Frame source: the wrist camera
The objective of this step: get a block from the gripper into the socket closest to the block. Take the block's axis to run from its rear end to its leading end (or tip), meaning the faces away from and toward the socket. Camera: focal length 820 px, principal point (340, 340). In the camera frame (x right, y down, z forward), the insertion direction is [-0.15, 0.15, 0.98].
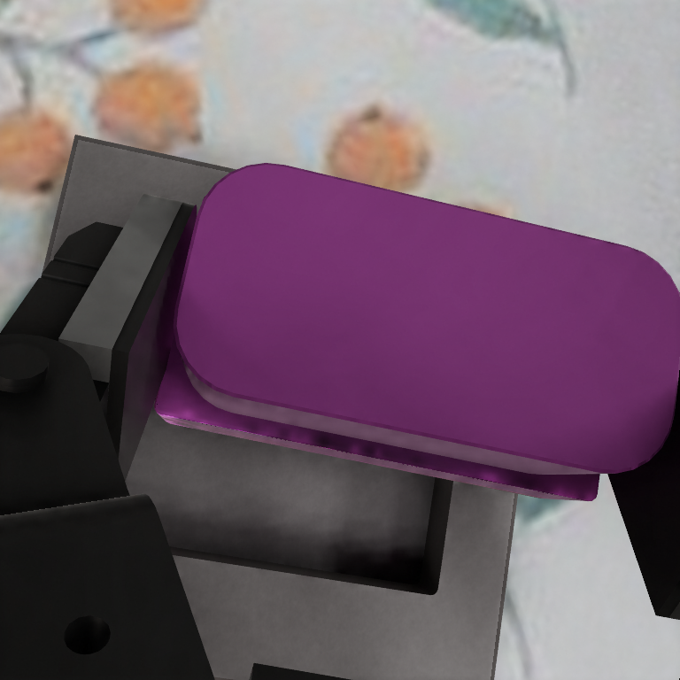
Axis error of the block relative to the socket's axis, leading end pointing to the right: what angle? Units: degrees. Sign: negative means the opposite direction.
+1
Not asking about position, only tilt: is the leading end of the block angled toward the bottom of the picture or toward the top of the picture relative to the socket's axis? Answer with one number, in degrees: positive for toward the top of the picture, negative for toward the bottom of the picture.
-1
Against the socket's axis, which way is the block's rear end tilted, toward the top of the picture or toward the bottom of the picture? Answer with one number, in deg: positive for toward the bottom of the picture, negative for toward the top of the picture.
-1
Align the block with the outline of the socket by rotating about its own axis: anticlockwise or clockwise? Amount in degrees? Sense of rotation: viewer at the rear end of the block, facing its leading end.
2° anticlockwise
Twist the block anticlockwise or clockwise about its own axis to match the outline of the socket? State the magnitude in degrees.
2° anticlockwise
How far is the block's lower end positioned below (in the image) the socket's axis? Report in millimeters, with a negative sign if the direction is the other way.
-17
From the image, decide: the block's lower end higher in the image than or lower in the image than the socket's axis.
Higher
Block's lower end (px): (377, 365)
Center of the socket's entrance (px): (273, 469)
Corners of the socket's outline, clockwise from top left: (108, 341), (463, 407), (437, 596), (64, 538)
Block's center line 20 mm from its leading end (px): (402, 346)
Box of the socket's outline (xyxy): [64, 341, 463, 596]
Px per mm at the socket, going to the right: 5.6
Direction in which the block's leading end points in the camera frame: [-0.14, 0.17, 0.98]
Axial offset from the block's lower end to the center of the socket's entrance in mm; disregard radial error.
Hard to tell when looking along the axis: about 10 to 26 mm. A side view would help.
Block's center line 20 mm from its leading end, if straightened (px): (404, 349)
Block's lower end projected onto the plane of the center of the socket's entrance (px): (359, 375)
